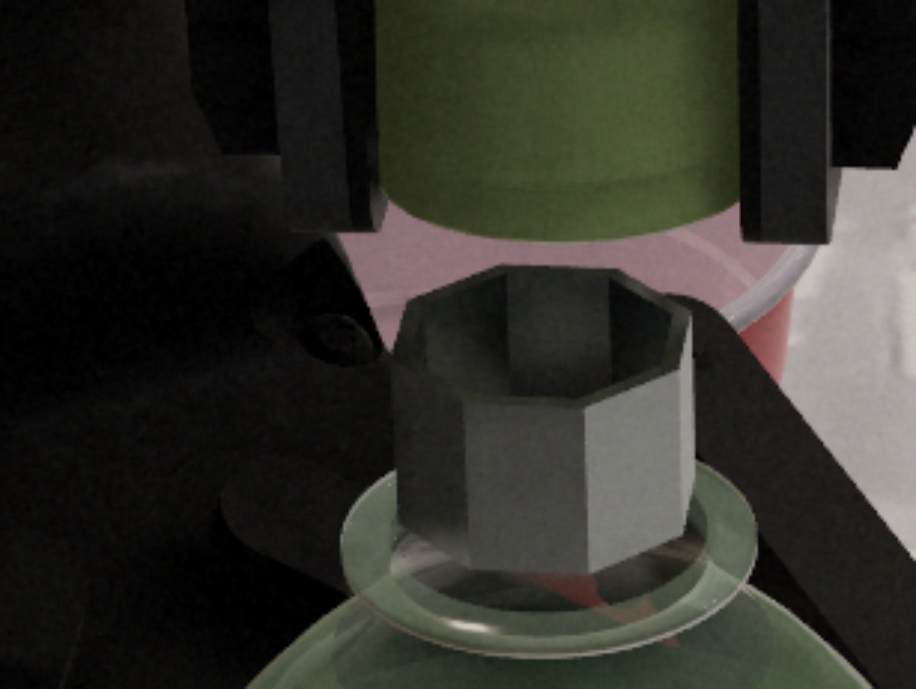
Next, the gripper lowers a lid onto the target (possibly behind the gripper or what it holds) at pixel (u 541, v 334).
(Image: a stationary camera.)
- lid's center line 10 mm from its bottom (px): [565, 50]
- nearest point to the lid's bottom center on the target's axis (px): [537, 208]
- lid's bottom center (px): [567, 172]
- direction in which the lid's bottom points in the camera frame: [-0.02, 0.89, 0.46]
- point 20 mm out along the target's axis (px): [533, 102]
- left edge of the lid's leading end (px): [378, 175]
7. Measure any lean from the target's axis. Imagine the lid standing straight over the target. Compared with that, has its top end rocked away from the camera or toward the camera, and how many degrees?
Away from the camera, 6 degrees.
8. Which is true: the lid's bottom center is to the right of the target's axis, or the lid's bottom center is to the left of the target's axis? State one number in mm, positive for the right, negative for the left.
2.4
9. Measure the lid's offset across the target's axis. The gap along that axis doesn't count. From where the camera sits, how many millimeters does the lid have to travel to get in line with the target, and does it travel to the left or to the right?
2.4 mm, to the left
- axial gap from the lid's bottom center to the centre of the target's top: 10.9 mm
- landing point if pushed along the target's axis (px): [571, 297]
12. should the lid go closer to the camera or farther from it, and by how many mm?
closer to the camera, 5.8 mm
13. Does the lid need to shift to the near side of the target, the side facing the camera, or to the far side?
near
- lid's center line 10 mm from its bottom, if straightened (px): [564, 55]
